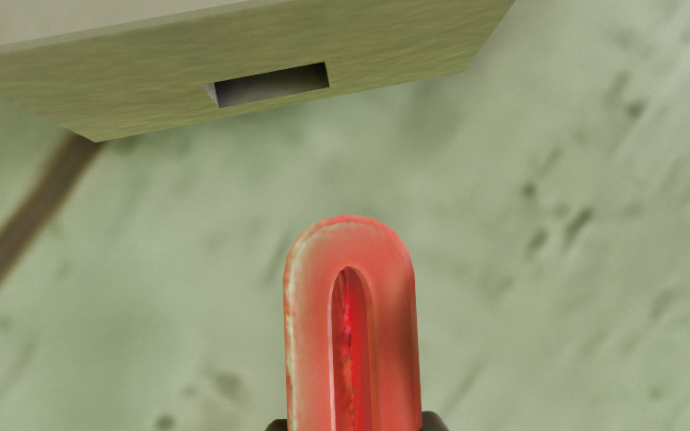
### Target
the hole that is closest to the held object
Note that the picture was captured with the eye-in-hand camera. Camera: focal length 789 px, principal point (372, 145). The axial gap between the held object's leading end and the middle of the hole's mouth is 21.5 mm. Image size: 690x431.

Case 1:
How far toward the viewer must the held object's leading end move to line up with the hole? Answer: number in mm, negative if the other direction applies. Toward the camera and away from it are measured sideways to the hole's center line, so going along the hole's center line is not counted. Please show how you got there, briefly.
Leading end at (345, 216), hole at (270, 86)
Gap along the axis ≈ 21.5 mm
Pushed straight in, it lands at (315, 68)
Its miss has a component of 9.2 px toward the viewer
Scale that way ≈ 1.54 px/mm
Offset = 9.2 / 1.54 = 6.0 mm
=> -6.0
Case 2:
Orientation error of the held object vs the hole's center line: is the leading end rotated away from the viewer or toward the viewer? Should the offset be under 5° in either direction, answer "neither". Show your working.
If it were straight, the held object would be seen about 88° from end-on
It's seen about 88° from end-on
Its back end leans 88 - 88 = 0°
=> neither
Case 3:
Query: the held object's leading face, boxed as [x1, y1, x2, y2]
[308, 212, 384, 219]
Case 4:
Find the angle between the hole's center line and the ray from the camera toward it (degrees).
77
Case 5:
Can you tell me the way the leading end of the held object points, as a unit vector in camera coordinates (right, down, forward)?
[-0.05, -0.99, 0.12]
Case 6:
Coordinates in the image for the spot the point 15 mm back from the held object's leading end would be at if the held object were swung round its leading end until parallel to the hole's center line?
(367, 323)
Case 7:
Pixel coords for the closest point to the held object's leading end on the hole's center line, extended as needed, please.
(298, 227)
